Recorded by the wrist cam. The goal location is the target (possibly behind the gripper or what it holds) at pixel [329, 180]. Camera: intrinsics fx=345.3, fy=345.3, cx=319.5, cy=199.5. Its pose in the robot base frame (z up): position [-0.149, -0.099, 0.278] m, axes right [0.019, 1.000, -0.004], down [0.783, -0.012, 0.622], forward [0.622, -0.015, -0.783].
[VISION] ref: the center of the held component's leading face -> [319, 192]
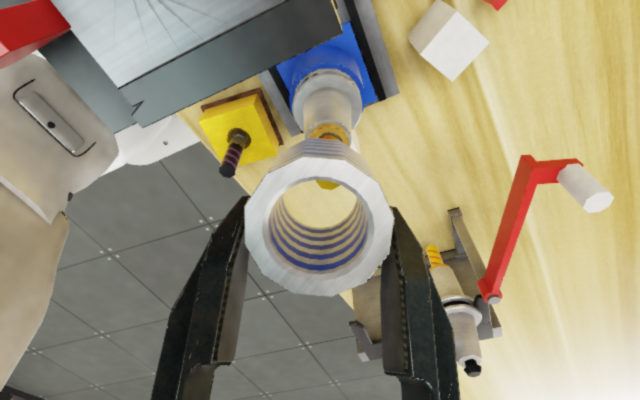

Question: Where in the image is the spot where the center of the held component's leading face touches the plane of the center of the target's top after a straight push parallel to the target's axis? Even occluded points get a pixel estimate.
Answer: [320, 179]

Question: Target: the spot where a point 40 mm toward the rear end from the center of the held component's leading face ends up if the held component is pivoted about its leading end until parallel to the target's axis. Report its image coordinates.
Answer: [319, 263]

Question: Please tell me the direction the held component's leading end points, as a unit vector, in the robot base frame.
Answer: [0.36, 0.00, -0.93]

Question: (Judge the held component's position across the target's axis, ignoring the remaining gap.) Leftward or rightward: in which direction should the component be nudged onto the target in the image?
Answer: Rightward

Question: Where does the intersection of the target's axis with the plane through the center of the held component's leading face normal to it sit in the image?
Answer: [329, 192]

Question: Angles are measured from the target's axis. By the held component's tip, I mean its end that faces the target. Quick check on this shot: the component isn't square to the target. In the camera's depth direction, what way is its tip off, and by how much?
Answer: Away from the camera, 21.3°

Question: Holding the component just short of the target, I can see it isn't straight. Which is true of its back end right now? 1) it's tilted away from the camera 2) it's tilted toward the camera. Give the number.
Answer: 2

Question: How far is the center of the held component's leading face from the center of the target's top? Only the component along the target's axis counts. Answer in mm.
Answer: 9 mm

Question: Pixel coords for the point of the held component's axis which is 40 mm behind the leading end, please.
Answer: [318, 226]

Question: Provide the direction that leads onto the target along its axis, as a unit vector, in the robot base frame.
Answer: [0.00, 0.00, -1.00]

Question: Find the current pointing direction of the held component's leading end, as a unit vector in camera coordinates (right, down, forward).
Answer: [0.01, -0.30, 0.96]
